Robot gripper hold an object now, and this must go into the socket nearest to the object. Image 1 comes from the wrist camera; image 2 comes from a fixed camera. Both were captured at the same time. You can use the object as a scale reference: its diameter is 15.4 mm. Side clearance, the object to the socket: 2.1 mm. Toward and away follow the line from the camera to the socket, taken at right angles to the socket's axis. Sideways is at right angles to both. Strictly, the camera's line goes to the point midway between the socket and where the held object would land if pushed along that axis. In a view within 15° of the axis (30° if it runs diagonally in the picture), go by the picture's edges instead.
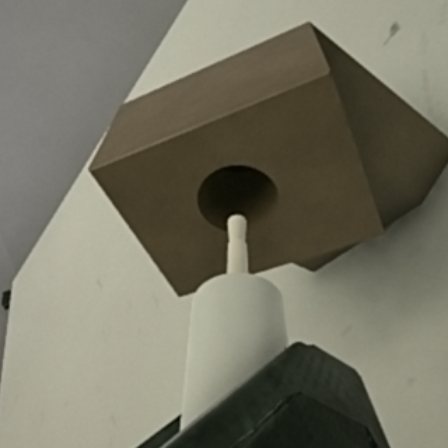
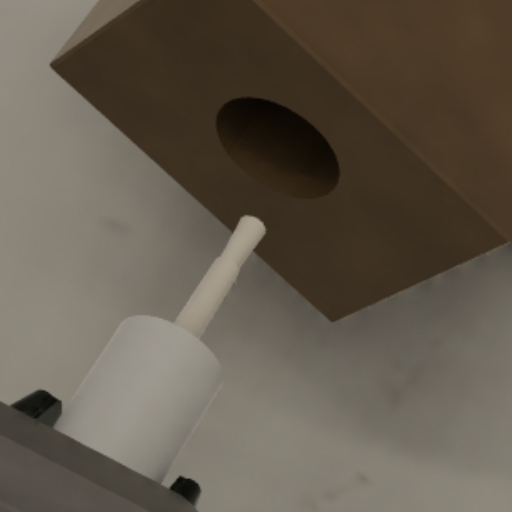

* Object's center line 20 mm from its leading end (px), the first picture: [237, 286]
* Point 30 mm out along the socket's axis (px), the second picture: [173, 301]
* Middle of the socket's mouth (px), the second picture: [277, 148]
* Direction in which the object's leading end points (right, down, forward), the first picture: [0.01, -0.57, 0.82]
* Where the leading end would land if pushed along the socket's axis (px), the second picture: [304, 147]
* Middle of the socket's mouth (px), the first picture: [237, 200]

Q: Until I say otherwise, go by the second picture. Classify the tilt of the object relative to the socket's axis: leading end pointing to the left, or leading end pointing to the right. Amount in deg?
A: 1° left

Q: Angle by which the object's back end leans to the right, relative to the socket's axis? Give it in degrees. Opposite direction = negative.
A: +1

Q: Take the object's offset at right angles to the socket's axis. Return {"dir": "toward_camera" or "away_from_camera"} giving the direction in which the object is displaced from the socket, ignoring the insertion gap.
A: {"dir": "toward_camera"}

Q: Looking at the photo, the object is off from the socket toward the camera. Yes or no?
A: Yes
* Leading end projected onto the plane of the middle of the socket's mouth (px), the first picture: [237, 182]
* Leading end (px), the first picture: [237, 219]
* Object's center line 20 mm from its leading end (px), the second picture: [188, 328]
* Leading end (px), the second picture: [256, 219]
